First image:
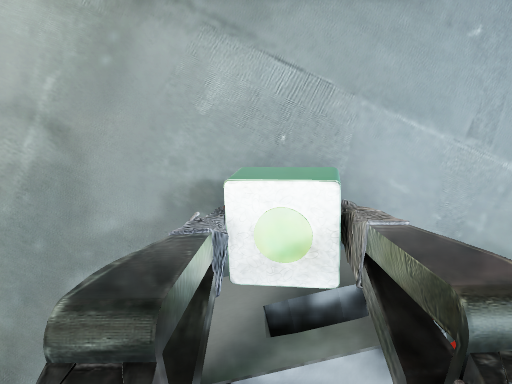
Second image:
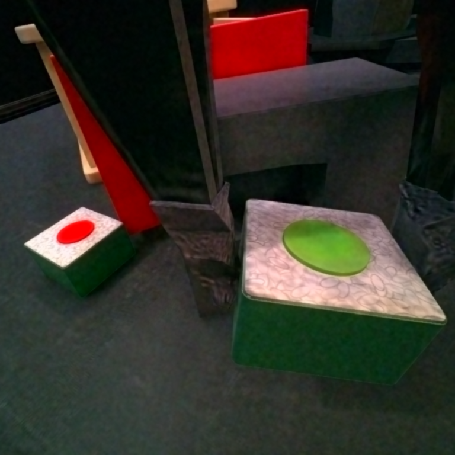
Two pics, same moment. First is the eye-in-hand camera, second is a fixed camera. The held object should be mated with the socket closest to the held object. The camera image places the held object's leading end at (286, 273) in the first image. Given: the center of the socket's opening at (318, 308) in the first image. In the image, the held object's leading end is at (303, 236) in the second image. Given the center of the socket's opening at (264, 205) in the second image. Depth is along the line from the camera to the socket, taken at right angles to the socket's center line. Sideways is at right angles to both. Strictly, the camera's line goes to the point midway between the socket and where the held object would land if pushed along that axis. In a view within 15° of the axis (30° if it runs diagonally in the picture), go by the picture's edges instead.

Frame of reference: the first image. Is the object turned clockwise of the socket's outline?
Yes.

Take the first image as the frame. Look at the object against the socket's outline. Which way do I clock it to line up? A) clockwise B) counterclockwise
B

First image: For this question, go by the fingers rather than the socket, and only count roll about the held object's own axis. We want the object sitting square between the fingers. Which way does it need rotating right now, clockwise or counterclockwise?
It needs rotating counterclockwise, by 10°.

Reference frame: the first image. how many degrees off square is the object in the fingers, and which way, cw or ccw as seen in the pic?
10° cw

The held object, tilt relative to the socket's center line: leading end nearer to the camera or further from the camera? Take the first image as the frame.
further

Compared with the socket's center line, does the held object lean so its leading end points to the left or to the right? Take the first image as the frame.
left

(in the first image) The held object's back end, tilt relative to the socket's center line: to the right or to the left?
right

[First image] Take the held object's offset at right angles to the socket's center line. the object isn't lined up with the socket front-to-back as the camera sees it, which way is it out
back, away from the camera

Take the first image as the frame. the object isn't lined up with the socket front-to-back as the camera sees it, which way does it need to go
forward, toward the camera
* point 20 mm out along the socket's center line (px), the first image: (307, 256)
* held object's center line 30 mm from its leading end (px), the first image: (284, 192)
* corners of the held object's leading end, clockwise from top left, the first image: (242, 259), (338, 262), (339, 289), (229, 284)
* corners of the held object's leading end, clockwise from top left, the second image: (246, 197), (378, 214), (352, 271), (237, 256)
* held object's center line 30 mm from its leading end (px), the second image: (322, 317)
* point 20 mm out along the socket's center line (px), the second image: (279, 244)
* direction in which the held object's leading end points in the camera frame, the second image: [0.07, -0.56, 0.83]
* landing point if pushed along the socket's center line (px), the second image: (289, 209)
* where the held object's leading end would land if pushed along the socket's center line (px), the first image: (294, 309)

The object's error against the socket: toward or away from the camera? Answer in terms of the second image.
Away

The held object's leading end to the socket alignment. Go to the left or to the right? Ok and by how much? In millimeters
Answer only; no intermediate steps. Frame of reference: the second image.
left, 7 mm

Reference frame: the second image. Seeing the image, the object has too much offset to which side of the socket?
The right
